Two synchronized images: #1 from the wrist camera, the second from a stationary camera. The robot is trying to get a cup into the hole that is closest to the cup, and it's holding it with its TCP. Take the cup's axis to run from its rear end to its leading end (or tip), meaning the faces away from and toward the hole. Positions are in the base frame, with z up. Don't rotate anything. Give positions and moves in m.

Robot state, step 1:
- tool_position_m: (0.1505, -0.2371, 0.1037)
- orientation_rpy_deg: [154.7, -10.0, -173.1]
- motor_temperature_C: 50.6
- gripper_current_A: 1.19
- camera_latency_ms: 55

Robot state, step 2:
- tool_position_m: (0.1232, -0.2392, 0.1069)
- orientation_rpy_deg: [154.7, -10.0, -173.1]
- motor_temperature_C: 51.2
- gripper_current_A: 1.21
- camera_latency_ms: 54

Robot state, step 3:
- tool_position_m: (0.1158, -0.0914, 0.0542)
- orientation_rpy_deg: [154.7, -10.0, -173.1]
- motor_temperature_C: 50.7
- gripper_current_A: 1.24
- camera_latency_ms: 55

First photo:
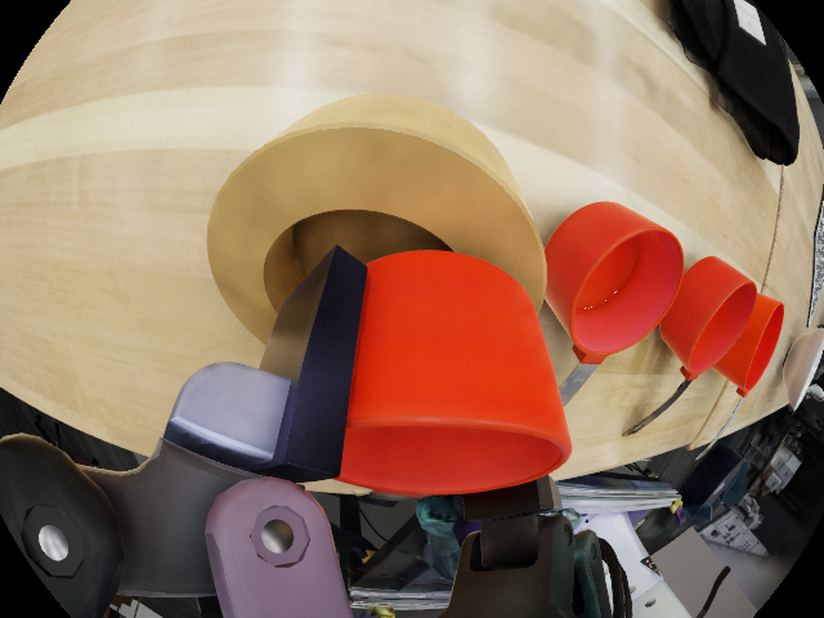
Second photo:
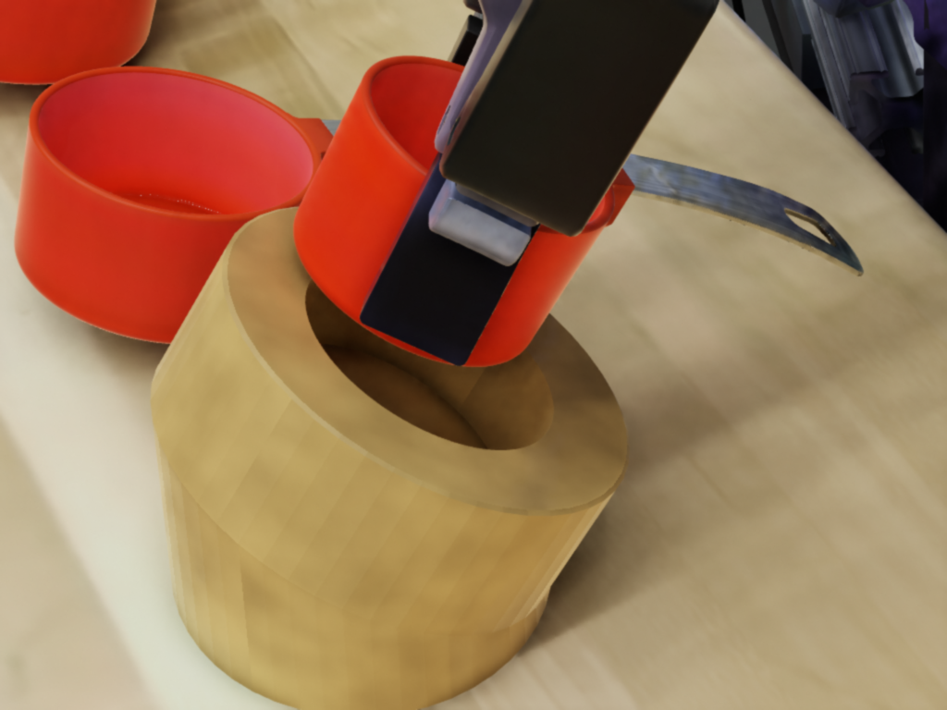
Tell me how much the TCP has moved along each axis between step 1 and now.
(-0.0347, 0.1457, -0.0495)
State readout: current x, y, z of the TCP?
(0.1158, -0.0914, 0.0542)
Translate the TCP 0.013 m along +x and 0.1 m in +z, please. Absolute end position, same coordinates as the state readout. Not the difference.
(0.1288, -0.0914, 0.1542)
